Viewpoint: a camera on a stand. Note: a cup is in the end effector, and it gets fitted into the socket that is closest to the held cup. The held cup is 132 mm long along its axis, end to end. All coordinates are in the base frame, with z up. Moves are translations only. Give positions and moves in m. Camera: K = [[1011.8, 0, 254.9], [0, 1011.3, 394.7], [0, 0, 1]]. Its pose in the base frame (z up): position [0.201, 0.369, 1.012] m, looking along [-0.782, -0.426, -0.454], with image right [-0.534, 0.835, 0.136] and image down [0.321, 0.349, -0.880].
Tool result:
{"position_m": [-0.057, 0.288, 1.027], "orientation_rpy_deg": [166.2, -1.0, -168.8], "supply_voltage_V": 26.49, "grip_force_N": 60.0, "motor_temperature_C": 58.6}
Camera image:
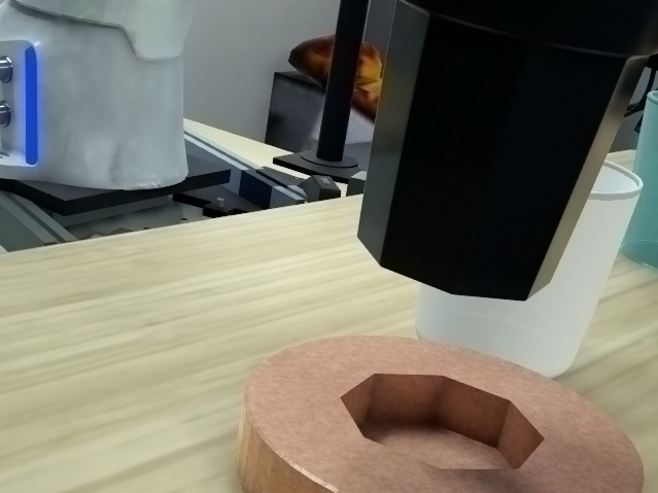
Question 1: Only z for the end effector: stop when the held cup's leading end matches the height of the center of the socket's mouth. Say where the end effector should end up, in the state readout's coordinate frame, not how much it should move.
[-0.057, 0.288, 0.978]
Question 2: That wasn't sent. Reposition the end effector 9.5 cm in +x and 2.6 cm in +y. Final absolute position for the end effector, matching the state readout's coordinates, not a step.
[0.038, 0.314, 1.027]
